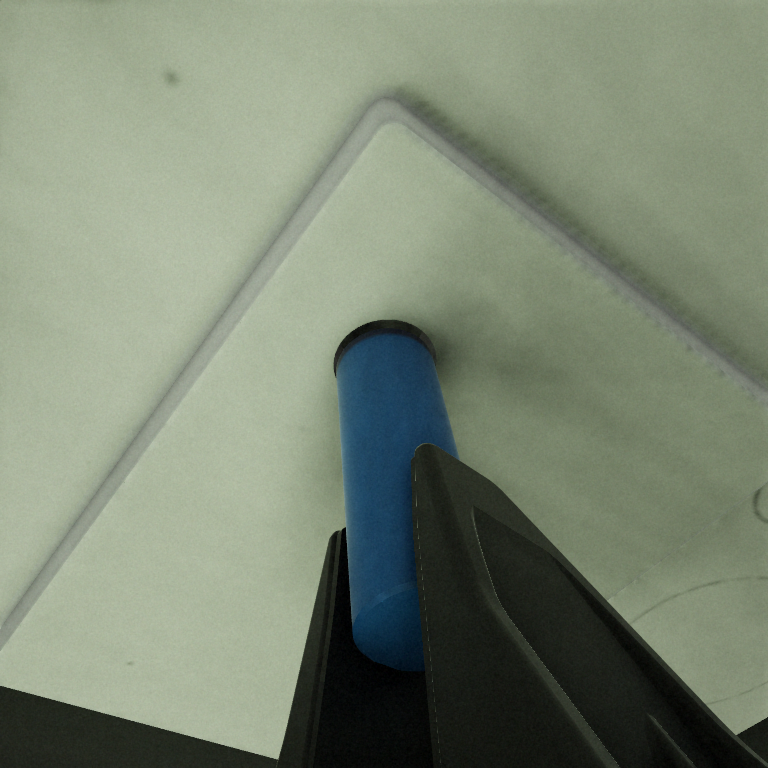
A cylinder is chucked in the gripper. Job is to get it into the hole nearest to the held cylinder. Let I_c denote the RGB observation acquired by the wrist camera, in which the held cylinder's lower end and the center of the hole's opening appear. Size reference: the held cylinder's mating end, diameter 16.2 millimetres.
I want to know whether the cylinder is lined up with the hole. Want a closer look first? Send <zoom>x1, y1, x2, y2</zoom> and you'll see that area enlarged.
<zoom>230, 300, 560, 630</zoom>
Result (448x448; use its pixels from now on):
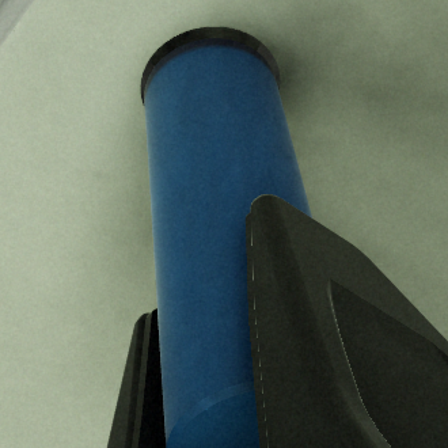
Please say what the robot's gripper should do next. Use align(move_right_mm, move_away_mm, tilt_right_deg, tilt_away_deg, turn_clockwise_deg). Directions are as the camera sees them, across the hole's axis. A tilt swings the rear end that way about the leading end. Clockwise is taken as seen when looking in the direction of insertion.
align(0.1, -0.5, 0, 0, 0)
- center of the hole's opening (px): (210, 87)
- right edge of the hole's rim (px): (279, 76)
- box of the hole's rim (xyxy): [141, 28, 279, 141]
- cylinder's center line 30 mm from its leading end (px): (240, 269)
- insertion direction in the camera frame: [-0.09, -0.59, 0.81]
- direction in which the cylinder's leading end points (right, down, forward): [-0.10, -0.58, 0.81]
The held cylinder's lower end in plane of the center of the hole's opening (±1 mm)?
yes
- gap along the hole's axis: 0.5 mm
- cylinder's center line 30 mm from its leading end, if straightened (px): (238, 271)
